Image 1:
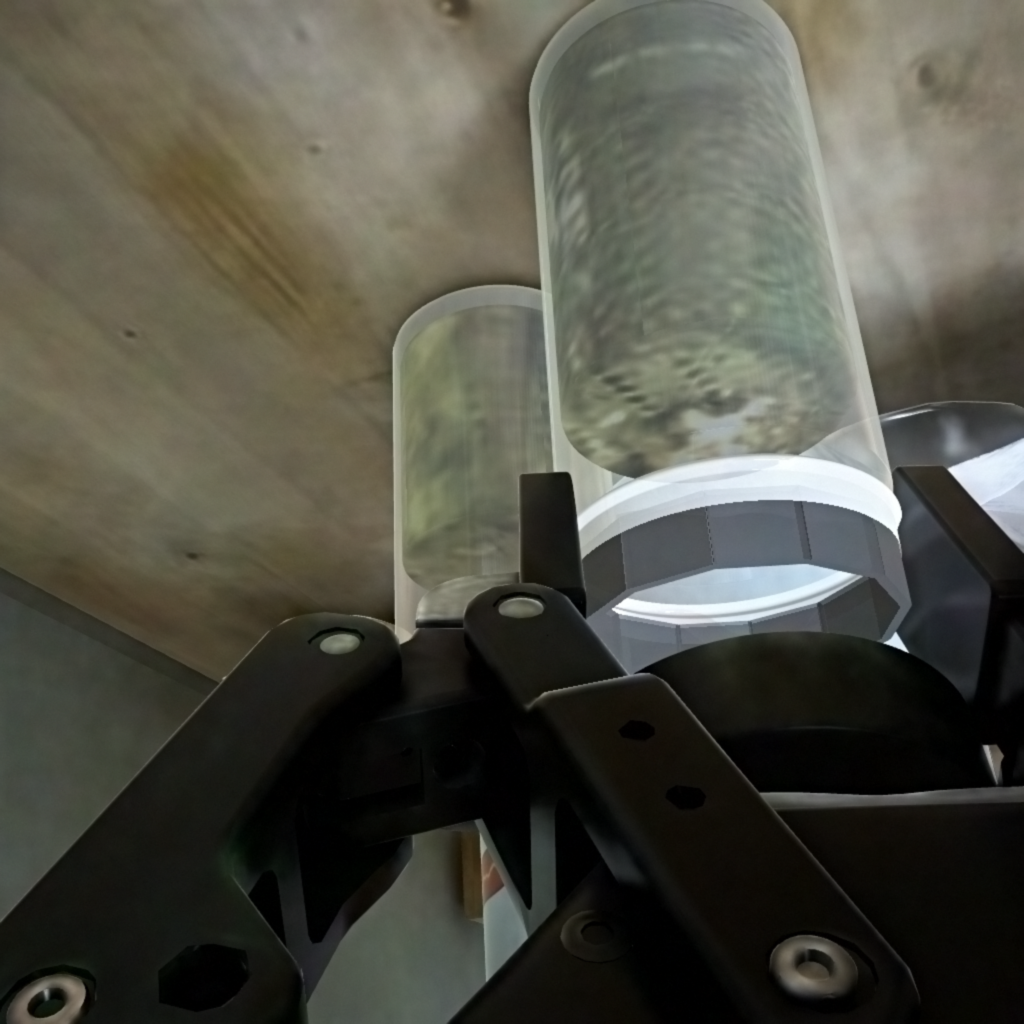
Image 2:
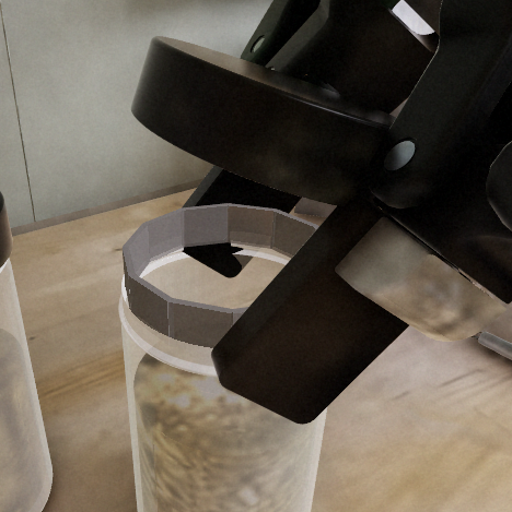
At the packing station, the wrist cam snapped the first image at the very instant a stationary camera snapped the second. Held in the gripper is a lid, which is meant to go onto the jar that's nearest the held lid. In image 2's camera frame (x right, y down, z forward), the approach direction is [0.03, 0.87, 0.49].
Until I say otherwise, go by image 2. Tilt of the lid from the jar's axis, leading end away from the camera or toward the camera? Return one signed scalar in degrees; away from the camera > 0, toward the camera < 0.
-8
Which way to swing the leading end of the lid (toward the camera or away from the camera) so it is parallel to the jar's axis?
Away
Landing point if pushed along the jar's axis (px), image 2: x=252, y=243
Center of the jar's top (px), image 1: x=739, y=633
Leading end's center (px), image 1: x=763, y=770
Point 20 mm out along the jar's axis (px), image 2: x=234, y=154
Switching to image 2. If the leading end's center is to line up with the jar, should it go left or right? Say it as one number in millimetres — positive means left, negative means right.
4.6
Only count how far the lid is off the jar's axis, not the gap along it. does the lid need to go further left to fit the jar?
yes
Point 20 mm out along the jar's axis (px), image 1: x=762, y=780
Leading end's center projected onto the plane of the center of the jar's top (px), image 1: x=738, y=618
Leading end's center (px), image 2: x=258, y=150
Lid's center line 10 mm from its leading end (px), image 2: x=279, y=98
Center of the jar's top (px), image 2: x=230, y=247
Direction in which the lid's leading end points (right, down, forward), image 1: [-0.02, -0.67, 0.75]
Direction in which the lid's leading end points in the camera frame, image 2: [-0.30, 0.87, 0.40]
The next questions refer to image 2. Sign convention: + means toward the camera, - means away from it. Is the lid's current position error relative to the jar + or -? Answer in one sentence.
The error is -.
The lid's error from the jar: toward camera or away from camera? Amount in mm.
Away from camera, 2.2 mm.
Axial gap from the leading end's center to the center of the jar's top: 20.2 mm
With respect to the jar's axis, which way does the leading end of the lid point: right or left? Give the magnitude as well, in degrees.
Left, 18°
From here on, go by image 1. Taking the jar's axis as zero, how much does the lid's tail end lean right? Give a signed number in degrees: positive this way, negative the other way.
2
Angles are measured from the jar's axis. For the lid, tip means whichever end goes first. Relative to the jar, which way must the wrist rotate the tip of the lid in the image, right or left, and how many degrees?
Right, 2 degrees
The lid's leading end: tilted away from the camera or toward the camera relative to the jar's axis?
Away
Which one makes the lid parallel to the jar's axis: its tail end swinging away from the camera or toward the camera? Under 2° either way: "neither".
Away
